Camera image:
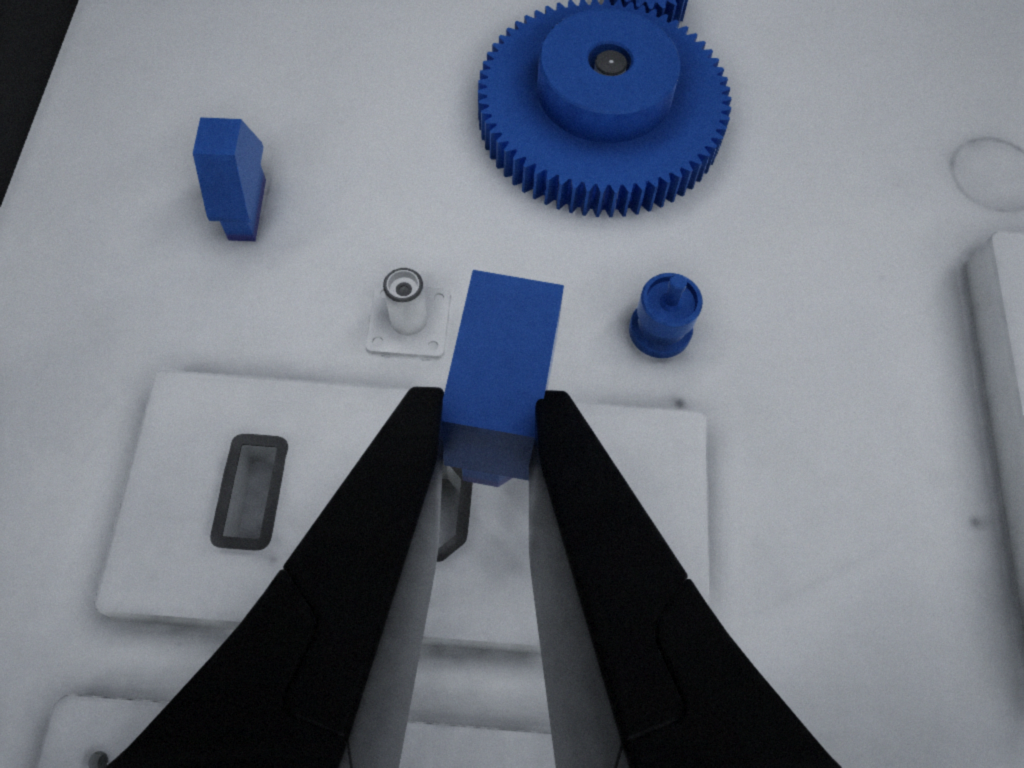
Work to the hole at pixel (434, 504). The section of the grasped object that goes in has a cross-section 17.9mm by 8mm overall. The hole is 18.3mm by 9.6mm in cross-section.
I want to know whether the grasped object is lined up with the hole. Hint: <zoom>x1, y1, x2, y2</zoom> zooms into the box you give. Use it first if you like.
<zoom>290, 300, 650, 660</zoom>
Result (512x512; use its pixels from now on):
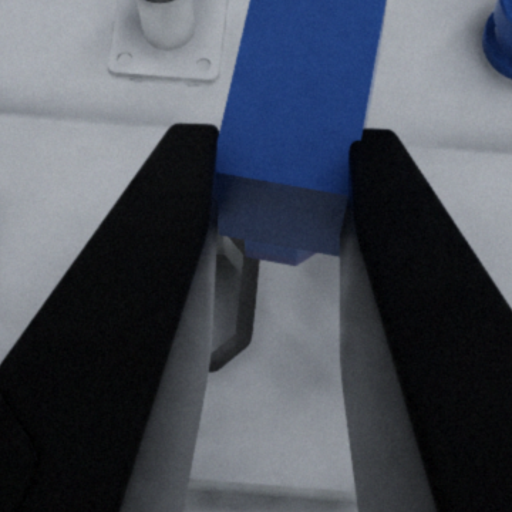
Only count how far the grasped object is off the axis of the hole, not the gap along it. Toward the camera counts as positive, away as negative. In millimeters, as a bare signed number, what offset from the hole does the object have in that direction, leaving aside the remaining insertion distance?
4.0
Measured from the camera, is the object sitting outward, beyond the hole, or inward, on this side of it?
Inward
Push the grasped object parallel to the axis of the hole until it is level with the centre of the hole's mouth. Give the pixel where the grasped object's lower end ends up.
(294, 310)
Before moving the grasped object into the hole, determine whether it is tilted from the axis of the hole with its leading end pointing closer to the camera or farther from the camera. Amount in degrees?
farther, 1°
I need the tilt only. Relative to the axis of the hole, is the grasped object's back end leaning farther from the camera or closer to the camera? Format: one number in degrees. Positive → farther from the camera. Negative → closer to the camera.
-1
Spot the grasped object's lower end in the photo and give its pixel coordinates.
(299, 184)
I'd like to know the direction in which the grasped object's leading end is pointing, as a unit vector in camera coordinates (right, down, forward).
[-0.03, 0.40, 0.92]
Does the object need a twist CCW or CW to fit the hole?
It needs an 8° twist CCW.
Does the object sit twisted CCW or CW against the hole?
It sits twisted 8° CW.
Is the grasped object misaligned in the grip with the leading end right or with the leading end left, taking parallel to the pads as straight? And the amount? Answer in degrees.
right, 1°
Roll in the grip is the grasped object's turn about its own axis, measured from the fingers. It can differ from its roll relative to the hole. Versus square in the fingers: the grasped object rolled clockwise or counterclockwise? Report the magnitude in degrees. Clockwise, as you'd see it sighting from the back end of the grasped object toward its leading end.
clockwise, 10°
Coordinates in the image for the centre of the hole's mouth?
(205, 290)
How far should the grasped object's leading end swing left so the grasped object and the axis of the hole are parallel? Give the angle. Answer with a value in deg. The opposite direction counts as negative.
0
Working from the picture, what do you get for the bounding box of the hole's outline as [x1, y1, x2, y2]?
[164, 226, 242, 354]
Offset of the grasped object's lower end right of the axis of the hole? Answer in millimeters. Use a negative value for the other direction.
12.2
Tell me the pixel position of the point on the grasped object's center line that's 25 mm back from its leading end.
(303, 83)
